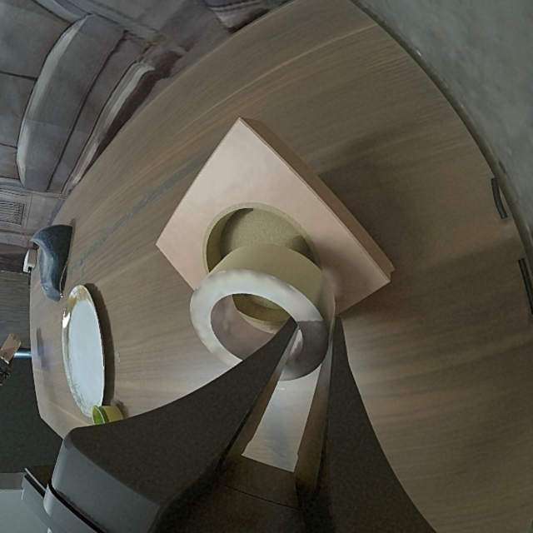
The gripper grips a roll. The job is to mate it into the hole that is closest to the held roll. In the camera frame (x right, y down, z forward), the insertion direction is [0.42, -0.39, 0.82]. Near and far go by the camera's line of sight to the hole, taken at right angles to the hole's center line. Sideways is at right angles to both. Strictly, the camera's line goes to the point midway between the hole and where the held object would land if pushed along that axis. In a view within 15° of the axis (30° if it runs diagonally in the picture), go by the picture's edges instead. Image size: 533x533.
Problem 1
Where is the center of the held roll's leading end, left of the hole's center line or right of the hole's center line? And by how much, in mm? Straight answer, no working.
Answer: 19 mm right

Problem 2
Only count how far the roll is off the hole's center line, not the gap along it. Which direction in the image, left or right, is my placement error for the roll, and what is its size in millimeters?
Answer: Right, 19 mm

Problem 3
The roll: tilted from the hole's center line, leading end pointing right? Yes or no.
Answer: No

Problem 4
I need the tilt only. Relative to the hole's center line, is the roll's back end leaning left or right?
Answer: Right
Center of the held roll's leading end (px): (270, 302)
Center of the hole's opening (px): (256, 269)
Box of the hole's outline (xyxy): [206, 208, 316, 321]
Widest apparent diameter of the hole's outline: 123 px
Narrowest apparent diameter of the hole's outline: 100 px
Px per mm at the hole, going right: 1.7
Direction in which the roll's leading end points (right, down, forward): [0.31, -0.47, 0.83]
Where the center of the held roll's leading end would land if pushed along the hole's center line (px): (281, 290)
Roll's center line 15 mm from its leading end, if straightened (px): (258, 317)
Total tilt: 8°
